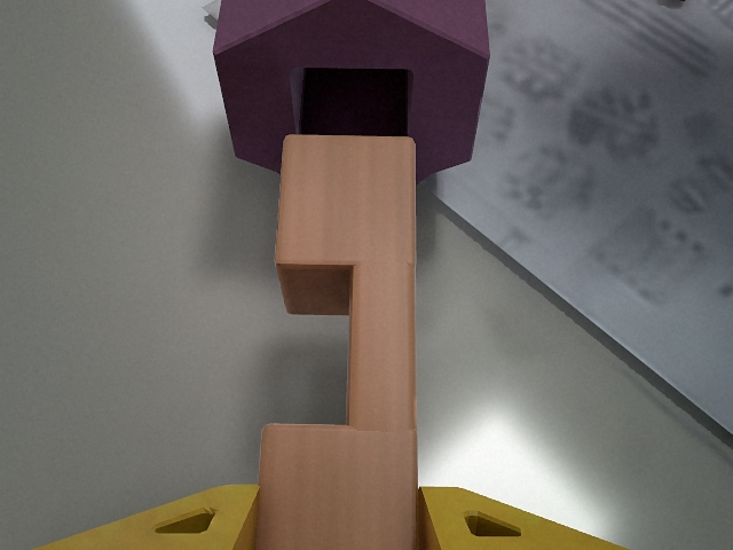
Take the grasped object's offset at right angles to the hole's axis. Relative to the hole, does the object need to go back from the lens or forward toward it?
Back from the lens, 7 mm.
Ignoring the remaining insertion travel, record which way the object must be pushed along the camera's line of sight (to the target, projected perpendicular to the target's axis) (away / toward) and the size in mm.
Away, 7 mm
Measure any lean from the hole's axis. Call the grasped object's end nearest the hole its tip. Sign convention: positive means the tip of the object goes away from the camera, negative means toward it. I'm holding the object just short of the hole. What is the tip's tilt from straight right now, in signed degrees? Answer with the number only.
-7
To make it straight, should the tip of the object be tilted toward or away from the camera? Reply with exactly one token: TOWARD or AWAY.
AWAY
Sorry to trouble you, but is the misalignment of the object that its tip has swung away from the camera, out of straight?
No
